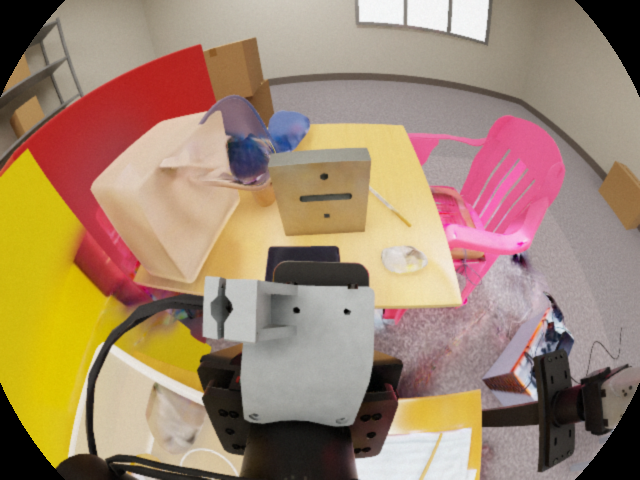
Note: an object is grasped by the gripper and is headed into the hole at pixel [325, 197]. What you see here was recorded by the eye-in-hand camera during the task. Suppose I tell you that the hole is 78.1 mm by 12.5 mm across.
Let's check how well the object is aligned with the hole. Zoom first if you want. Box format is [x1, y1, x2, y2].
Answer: [220, 130, 410, 320]
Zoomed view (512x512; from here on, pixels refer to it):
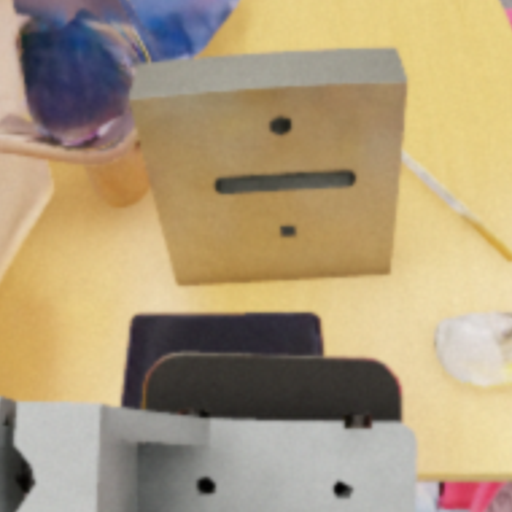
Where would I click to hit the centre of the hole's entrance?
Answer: [284, 182]
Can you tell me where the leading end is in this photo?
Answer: [225, 316]
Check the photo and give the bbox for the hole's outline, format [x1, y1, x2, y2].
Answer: [214, 170, 355, 194]
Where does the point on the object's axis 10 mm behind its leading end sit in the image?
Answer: [225, 336]
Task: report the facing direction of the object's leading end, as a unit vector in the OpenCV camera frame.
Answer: [-0.03, -0.77, 0.63]
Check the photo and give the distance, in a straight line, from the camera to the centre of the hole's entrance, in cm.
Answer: 36.0 cm
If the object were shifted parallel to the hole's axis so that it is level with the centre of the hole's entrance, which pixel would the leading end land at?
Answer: [233, 139]
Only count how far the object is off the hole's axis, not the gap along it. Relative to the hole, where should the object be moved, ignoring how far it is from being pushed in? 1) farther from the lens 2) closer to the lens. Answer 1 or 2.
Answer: 1
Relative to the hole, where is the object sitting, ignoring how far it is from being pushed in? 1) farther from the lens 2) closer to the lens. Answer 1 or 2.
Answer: 2
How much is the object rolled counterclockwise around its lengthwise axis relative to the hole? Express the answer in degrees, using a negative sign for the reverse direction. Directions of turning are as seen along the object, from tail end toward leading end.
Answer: -5
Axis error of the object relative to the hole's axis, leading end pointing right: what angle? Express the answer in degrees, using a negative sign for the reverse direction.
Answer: -1
